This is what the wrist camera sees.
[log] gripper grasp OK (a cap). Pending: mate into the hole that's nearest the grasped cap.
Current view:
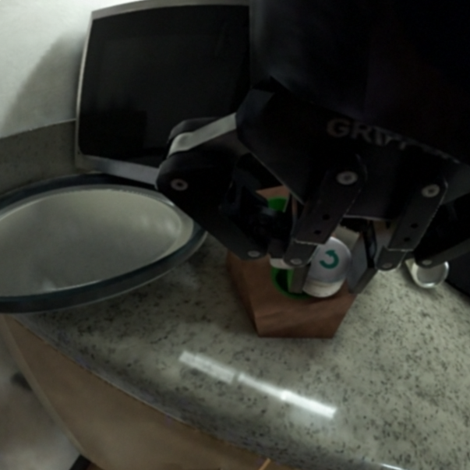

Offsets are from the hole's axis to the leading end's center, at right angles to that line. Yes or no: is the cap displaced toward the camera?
Yes

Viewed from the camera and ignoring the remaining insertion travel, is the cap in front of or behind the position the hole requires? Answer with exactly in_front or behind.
in_front

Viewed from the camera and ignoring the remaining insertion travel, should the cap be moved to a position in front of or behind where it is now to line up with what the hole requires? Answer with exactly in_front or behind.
behind

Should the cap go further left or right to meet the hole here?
left

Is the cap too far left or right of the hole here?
right

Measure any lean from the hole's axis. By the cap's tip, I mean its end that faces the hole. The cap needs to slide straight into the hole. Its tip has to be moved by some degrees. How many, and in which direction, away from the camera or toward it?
5 degrees, toward the camera.

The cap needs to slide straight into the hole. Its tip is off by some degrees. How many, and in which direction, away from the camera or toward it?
5 degrees, away from the camera.

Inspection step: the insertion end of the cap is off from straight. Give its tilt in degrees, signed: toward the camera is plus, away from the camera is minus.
-5°

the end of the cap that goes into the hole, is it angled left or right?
left
